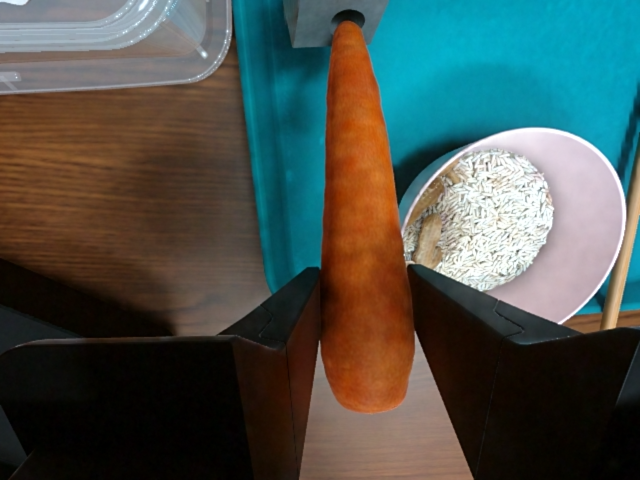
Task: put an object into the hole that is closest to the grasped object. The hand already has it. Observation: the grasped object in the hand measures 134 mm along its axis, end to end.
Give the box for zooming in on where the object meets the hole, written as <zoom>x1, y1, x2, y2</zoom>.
<zoom>280, 0, 430, 150</zoom>
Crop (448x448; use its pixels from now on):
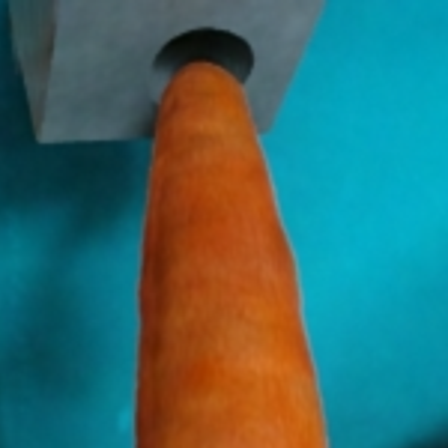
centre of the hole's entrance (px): [200, 70]
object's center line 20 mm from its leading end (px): [208, 220]
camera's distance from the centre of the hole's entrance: 14.9 cm
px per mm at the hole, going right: 8.3
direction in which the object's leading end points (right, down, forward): [-0.04, -0.99, 0.16]
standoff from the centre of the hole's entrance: 2.1 mm
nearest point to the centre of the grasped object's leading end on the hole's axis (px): [204, 85]
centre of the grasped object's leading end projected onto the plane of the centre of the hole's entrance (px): [196, 56]
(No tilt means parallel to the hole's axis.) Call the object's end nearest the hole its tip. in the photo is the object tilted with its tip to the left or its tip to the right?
right
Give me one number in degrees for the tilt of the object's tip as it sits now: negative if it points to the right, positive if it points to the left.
-9°
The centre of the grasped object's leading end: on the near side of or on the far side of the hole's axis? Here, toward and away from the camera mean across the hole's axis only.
near side
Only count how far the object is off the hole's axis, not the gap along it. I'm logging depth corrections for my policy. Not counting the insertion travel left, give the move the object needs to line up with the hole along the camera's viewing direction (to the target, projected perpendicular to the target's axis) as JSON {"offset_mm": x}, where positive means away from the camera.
{"offset_mm": 2.5}
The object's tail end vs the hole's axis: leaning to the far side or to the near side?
near side
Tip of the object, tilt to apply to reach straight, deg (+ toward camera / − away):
2°
